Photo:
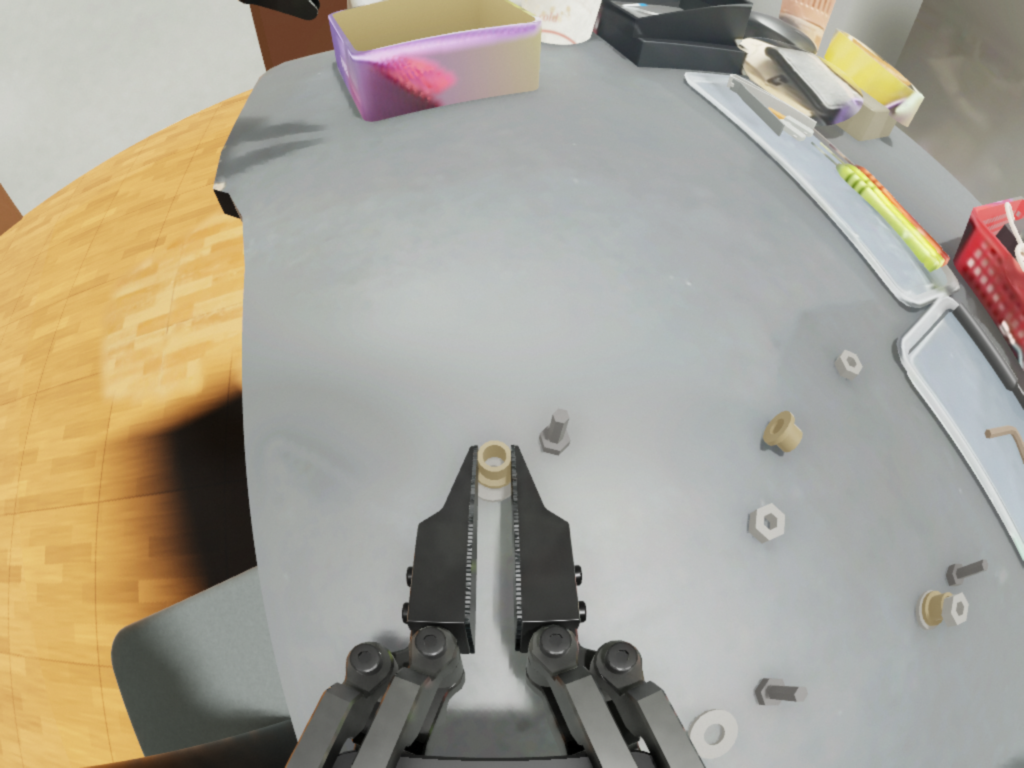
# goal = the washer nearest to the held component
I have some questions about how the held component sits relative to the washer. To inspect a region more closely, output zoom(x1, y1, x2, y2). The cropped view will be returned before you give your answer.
zoom(410, 400, 540, 530)
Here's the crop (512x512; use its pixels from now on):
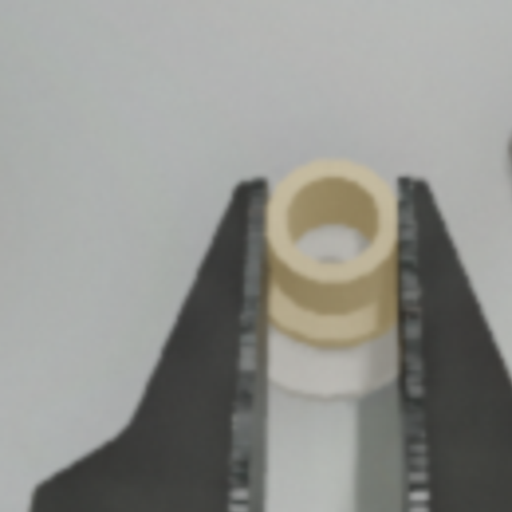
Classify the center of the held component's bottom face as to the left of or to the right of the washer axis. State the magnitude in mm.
0.6 mm right
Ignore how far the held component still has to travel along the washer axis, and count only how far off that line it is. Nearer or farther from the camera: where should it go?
nearer
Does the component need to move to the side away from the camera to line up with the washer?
No
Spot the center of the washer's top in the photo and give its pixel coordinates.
(326, 298)
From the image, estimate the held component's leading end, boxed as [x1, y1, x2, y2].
[245, 185, 422, 348]
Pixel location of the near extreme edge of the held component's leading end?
(334, 349)
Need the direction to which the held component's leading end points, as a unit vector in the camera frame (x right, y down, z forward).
[-0.03, 0.53, 0.85]
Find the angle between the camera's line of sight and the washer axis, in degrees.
19
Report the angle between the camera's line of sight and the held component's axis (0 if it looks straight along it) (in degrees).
22
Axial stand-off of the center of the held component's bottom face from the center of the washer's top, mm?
1.4 mm
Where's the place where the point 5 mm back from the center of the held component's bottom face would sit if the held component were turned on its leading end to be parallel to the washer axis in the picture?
(333, 242)
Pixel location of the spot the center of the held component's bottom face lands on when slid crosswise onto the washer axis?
(326, 292)
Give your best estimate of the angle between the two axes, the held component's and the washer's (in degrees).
2
